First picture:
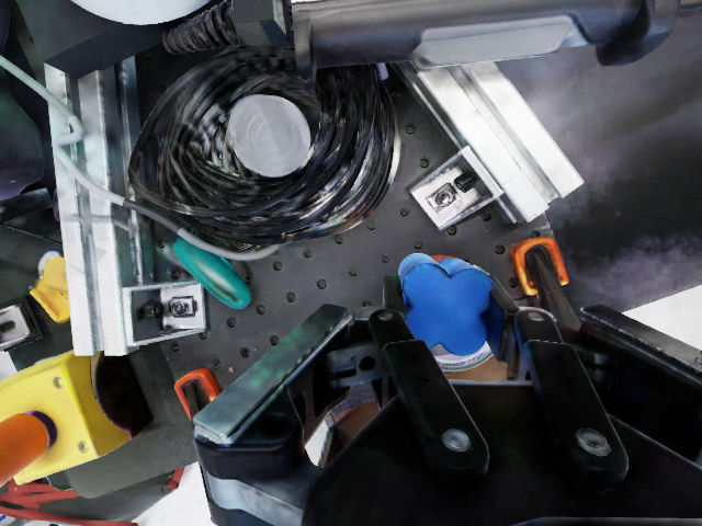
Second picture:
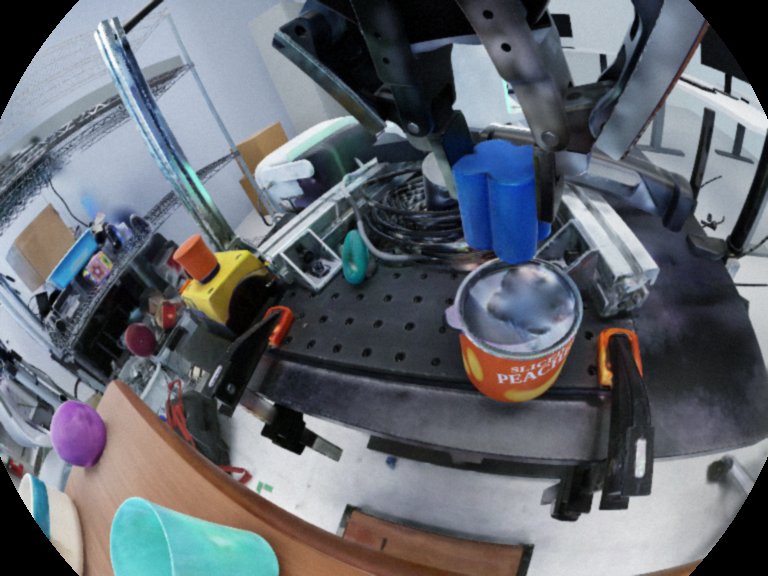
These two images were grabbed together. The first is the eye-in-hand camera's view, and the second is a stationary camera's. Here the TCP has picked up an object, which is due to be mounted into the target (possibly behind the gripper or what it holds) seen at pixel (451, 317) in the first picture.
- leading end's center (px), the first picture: (432, 290)
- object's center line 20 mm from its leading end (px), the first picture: (437, 299)
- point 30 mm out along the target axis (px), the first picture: (462, 331)
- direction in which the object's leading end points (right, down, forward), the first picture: [0.08, -0.13, 0.99]
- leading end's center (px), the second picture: (508, 232)
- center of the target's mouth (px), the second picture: (519, 300)
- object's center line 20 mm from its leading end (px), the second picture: (506, 198)
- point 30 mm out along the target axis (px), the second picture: (522, 253)
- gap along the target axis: 22.6 mm
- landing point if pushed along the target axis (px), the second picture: (508, 266)
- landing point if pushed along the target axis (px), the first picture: (426, 283)
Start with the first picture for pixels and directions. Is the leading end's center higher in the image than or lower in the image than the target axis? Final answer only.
higher
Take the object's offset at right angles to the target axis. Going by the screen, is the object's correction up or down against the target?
The correction is down on the screen.
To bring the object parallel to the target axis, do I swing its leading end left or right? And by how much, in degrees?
0°
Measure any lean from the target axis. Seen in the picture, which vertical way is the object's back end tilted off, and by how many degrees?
Down, 2°
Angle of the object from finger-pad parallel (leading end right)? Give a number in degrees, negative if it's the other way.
1
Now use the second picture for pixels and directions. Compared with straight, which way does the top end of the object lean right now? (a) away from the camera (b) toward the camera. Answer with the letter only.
b
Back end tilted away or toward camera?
toward
